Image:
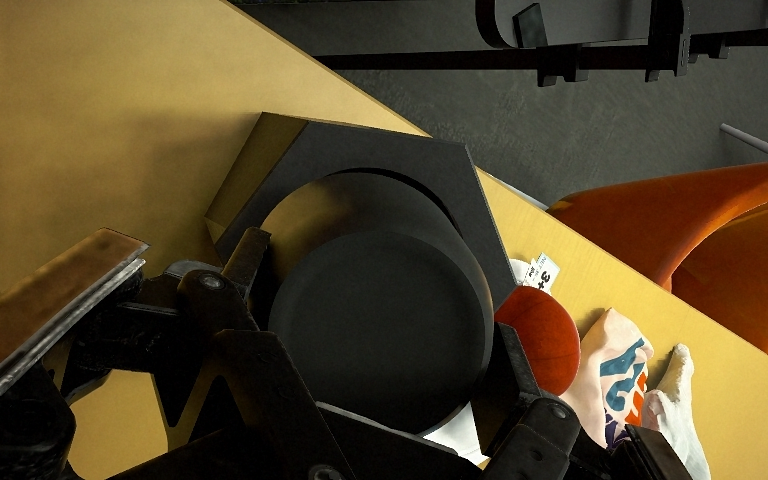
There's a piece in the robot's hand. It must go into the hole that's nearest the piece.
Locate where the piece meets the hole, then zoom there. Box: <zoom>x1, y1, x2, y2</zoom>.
<zoom>200, 100, 580, 480</zoom>
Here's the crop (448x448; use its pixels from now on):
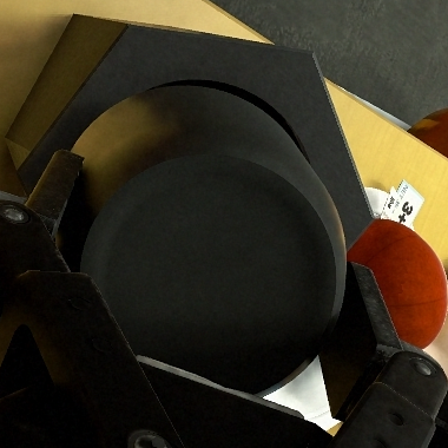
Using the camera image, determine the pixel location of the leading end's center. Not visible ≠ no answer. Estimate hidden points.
(188, 215)
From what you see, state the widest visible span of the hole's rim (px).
235
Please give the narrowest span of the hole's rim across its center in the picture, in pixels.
224
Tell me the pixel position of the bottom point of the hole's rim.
(199, 307)
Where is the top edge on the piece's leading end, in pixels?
(186, 82)
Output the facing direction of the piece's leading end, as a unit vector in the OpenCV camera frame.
[-0.10, -0.12, 0.99]
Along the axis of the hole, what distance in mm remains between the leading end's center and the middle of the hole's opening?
Unclear when looking along the axis: probably 6 to 32 mm. A look from the side would help.
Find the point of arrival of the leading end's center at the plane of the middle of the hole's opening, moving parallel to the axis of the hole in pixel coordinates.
(187, 194)
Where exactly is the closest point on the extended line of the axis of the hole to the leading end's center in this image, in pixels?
(200, 217)
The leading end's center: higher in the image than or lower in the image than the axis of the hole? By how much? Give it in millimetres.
0.5 mm higher
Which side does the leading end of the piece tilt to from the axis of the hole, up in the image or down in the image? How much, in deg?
3.8 deg down
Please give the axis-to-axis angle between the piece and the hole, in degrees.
4.9
